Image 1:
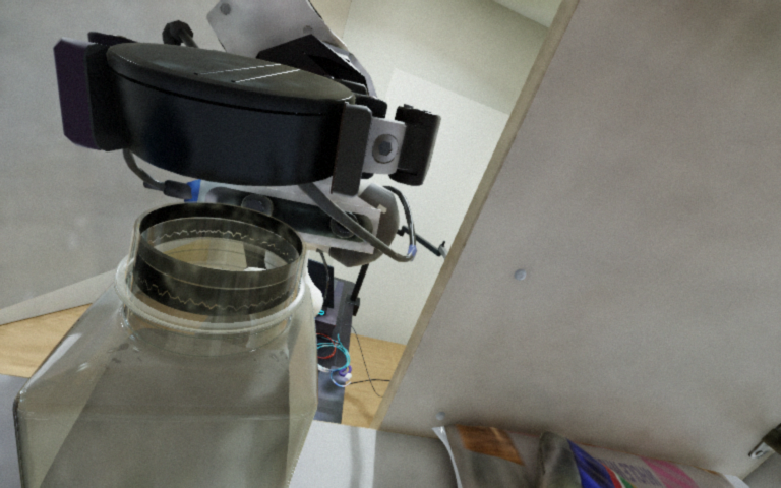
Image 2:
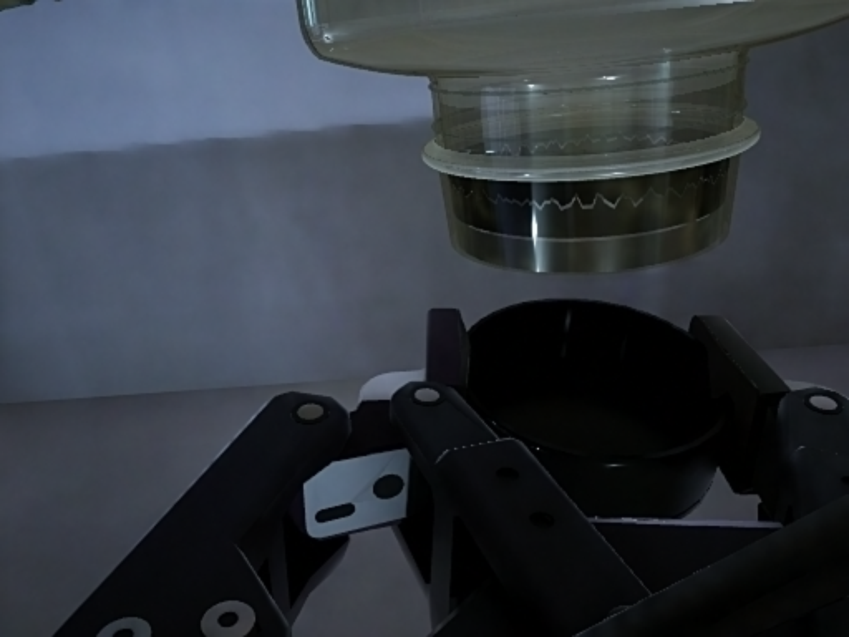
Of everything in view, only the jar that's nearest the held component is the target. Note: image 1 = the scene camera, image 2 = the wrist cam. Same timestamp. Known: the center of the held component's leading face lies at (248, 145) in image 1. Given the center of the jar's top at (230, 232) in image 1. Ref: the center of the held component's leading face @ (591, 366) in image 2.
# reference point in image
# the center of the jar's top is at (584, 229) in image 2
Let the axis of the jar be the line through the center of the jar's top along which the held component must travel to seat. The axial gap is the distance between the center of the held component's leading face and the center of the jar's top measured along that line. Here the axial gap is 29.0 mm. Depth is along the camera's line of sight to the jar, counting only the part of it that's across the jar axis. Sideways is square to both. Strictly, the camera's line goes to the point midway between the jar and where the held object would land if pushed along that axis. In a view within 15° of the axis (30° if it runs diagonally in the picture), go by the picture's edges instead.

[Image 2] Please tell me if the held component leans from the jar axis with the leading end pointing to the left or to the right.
Right

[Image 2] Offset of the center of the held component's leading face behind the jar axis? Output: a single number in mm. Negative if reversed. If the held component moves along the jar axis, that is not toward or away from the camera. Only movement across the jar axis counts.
3

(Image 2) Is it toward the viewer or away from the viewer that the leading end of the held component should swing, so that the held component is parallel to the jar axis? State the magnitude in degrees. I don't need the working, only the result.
Away, 8 deg

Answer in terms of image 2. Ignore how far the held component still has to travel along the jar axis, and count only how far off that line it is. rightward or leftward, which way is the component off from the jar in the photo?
rightward

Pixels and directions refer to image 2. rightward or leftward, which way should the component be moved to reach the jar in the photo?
leftward
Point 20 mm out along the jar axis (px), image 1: (240, 172)
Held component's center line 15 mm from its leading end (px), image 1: (247, 87)
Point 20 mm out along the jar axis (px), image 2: (586, 330)
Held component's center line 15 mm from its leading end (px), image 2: (581, 424)
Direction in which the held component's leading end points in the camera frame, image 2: [0.02, -0.85, -0.53]
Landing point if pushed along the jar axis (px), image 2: (589, 224)
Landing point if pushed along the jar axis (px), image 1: (231, 236)

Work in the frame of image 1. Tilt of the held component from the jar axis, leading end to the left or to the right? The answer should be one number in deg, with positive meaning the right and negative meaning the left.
9

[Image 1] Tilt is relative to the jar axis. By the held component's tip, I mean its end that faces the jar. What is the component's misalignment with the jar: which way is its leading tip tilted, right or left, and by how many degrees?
Right, 9 degrees
